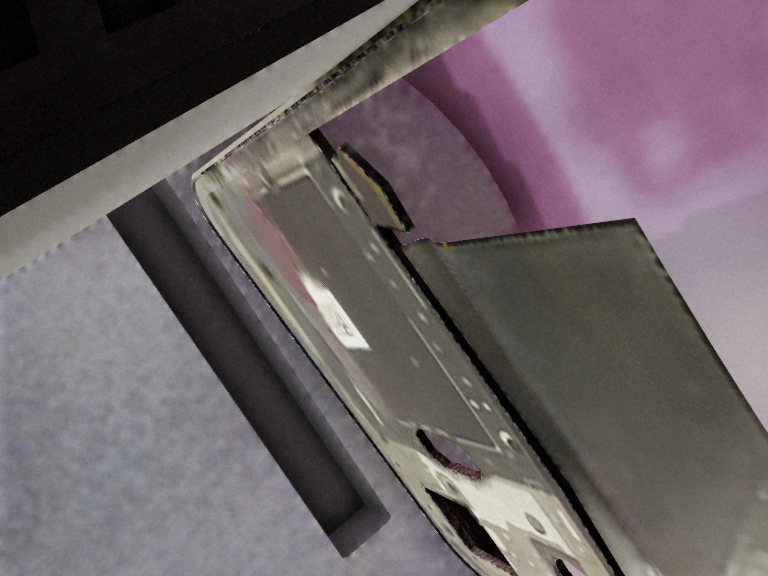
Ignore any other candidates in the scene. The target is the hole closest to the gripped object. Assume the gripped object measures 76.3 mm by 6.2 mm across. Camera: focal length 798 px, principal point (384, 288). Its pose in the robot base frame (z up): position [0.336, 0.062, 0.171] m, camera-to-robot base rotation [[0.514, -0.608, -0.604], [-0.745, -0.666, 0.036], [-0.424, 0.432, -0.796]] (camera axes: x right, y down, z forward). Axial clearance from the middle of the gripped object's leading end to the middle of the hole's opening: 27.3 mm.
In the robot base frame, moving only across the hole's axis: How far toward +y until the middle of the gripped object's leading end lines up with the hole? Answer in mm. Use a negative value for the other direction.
7.7

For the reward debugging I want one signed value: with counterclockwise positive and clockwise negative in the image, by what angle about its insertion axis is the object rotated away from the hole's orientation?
4°

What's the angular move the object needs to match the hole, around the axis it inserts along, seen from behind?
4 degrees clockwise

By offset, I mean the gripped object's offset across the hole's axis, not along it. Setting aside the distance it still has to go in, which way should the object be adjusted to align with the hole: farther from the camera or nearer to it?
Nearer

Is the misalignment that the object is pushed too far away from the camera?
Yes

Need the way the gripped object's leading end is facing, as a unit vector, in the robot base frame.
[-0.78, 0.33, -0.54]

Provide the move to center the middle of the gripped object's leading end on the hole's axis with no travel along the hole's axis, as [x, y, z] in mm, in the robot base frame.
[-0.5, 7.7, 5.0]

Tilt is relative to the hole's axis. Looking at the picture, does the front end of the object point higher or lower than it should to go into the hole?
higher

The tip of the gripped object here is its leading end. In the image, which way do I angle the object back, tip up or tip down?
Tip down

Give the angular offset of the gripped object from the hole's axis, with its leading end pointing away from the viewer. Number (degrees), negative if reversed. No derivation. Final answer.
-1

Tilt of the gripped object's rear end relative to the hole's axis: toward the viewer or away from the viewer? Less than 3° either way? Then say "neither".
neither

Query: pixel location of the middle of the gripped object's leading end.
(348, 381)

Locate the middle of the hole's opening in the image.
(247, 361)

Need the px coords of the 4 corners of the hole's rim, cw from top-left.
(83, 182), (144, 147), (392, 518), (343, 560)

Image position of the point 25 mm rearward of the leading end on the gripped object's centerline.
(424, 397)

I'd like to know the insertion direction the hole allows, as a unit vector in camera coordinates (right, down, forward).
[-0.40, 0.06, 0.91]

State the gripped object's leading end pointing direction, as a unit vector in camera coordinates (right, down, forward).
[-0.42, 0.02, 0.91]

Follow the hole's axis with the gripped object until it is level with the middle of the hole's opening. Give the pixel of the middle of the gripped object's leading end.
(295, 373)

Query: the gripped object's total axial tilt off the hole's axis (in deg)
2
